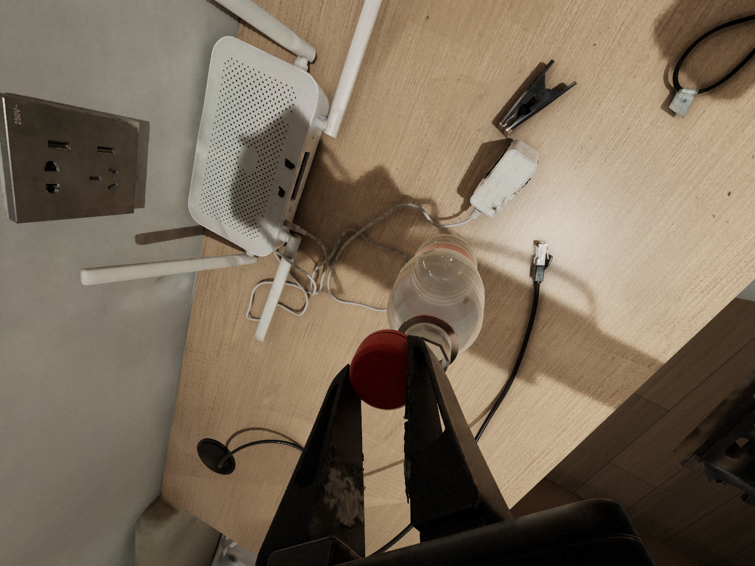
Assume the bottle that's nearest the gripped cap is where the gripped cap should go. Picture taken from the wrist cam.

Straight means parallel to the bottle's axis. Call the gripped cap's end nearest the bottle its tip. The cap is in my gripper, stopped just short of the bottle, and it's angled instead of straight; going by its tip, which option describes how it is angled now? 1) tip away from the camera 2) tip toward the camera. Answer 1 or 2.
1
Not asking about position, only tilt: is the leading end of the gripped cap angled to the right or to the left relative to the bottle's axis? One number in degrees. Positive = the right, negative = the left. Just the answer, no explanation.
-2
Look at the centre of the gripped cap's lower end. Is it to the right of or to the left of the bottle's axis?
left
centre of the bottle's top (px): (422, 360)
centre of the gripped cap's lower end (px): (389, 360)
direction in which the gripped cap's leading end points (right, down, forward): [0.21, -0.22, 0.95]
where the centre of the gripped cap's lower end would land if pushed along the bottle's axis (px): (394, 349)
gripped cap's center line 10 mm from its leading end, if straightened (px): (384, 373)
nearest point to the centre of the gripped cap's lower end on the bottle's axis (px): (419, 373)
